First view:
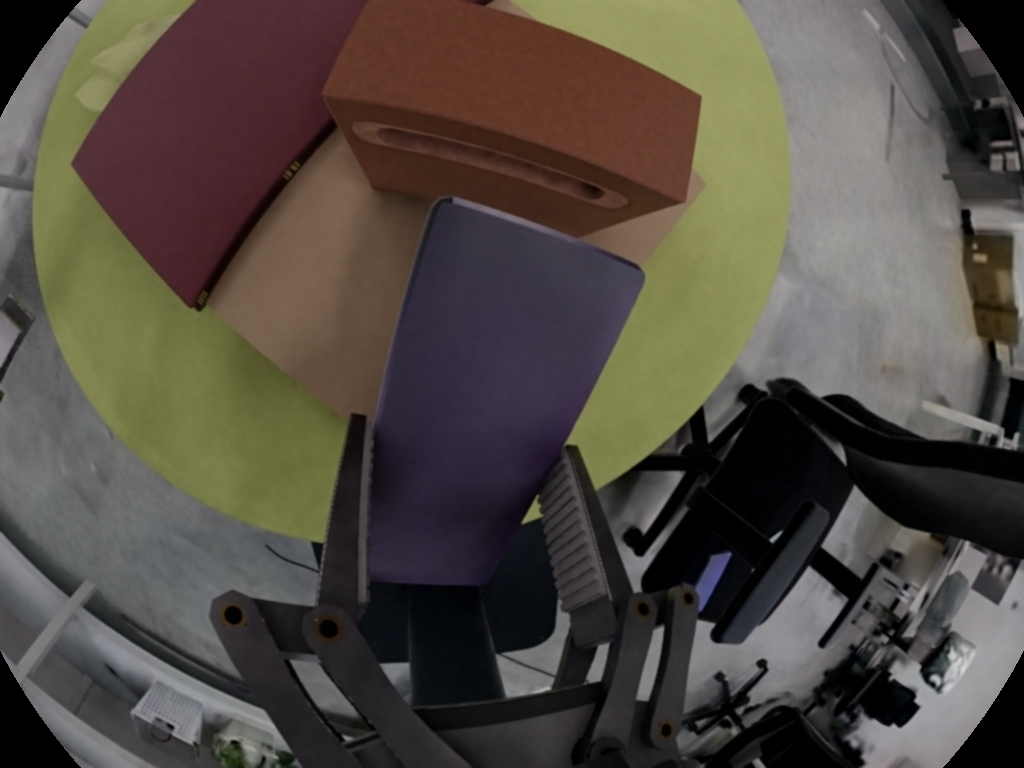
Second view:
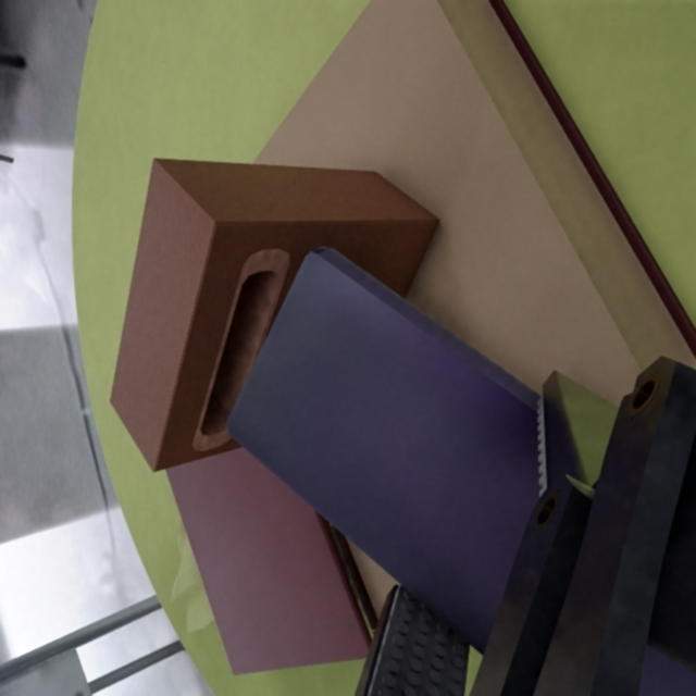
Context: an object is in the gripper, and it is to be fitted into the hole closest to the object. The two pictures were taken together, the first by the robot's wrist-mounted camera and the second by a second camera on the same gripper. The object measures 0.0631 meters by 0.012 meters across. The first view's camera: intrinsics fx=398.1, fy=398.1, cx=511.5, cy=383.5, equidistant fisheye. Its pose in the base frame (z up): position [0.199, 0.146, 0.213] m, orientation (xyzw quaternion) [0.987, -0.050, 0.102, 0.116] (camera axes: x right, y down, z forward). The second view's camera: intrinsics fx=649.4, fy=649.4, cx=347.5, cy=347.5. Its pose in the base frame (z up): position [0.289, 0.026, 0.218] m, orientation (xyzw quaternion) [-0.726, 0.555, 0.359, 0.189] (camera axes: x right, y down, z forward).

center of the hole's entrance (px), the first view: [492, 161]
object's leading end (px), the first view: [553, 229]
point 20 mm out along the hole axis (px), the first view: [473, 228]
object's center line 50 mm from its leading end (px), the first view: [490, 389]
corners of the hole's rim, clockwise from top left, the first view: [374, 125], [611, 192], [592, 202], [380, 143]
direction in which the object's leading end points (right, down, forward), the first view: [0.34, -0.84, -0.42]
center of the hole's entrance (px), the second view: [238, 359]
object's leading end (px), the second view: [269, 339]
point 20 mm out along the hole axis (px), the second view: [272, 401]
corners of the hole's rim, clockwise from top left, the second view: [245, 272], [283, 269], [231, 429], [197, 438]
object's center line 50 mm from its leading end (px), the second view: [413, 453]
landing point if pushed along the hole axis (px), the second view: [242, 308]
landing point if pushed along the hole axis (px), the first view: [566, 178]
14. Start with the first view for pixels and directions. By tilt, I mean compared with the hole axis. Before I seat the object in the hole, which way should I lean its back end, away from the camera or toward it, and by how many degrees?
Toward the camera, by 16 degrees.
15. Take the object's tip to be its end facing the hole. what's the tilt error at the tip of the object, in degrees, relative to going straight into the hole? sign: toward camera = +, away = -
+16°
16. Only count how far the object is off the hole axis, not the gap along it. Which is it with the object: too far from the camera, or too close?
Too close to the camera, 1 mm.
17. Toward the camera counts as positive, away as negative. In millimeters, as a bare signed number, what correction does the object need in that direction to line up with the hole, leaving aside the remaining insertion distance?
-1
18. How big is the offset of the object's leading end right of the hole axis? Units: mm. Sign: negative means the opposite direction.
20
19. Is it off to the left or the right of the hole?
right
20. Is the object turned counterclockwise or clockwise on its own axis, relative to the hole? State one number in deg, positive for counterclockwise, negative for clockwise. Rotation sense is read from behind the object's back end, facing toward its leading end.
-8
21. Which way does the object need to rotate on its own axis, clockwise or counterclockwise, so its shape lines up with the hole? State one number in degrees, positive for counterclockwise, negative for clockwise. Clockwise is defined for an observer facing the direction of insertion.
8
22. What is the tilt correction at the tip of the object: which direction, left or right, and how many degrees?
Left, 6°
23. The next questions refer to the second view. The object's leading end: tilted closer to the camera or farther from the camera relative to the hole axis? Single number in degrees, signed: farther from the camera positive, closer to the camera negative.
-14
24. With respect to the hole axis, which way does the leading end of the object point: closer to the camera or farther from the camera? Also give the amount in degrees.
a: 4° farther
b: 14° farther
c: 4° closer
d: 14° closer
d
